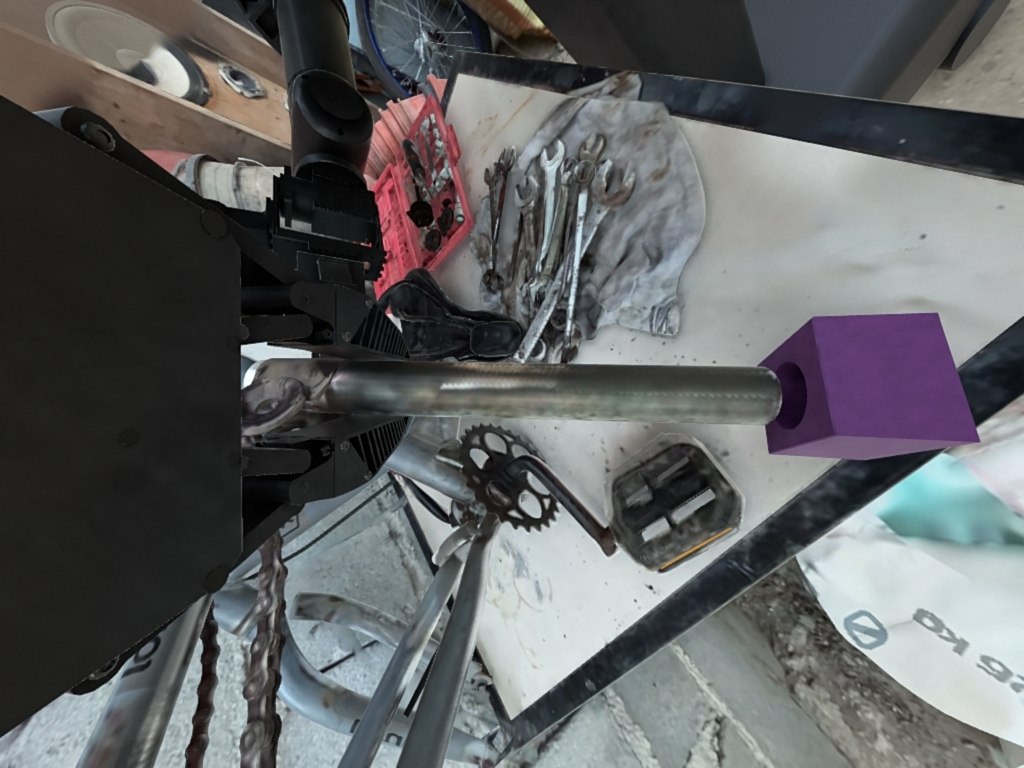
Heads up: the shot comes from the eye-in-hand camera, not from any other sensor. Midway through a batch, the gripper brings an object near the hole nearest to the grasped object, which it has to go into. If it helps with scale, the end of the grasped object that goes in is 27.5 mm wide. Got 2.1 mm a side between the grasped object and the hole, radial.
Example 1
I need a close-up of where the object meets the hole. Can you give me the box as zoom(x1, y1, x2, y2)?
zoom(450, 240, 860, 650)
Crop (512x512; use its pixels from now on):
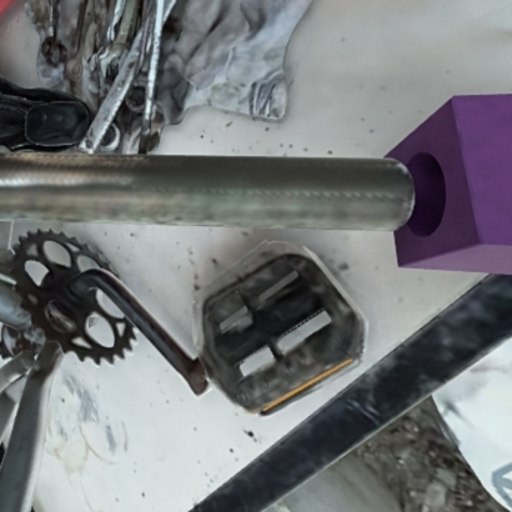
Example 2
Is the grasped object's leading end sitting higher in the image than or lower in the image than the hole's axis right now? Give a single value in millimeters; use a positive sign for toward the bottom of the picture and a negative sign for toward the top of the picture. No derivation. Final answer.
+0.4
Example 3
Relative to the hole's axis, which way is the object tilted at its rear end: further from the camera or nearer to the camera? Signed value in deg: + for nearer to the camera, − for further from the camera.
+11
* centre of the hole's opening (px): (420, 194)
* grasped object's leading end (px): (388, 194)
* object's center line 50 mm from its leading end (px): (252, 191)
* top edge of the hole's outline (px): (421, 151)
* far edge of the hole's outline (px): (400, 194)
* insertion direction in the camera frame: [0.96, 0.02, -0.27]
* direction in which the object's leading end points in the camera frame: [1.00, 0.02, -0.07]
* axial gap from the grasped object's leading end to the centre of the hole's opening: 11.1 mm
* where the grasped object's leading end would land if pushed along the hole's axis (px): (423, 195)
